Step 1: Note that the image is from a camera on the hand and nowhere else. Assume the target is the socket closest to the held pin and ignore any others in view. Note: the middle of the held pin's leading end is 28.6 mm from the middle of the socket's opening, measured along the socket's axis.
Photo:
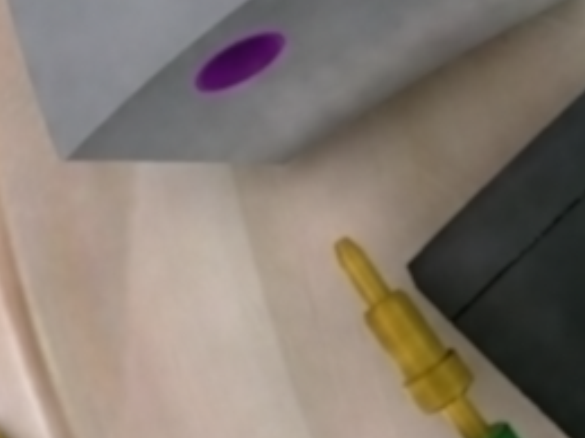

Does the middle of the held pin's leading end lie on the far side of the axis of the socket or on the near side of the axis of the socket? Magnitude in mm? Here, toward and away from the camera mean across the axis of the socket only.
far side, 6.8 mm
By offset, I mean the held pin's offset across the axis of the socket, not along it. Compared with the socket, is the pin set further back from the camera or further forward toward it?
Further back
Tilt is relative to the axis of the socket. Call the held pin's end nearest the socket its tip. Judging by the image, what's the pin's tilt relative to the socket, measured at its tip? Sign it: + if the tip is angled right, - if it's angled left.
-4°
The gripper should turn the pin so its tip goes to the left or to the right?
So the tip goes to the right.
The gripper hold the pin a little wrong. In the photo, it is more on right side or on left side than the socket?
Right side
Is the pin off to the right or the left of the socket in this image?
The right
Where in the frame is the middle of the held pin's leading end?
(339, 240)
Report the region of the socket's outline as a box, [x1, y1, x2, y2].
[200, 35, 279, 89]
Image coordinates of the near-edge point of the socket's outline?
(232, 46)
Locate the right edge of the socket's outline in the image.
(279, 42)
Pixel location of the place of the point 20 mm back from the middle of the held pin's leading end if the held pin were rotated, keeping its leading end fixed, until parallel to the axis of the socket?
(409, 359)
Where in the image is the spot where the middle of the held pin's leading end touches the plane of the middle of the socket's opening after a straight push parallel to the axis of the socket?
(252, 76)
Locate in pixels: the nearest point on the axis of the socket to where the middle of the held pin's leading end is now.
(333, 238)
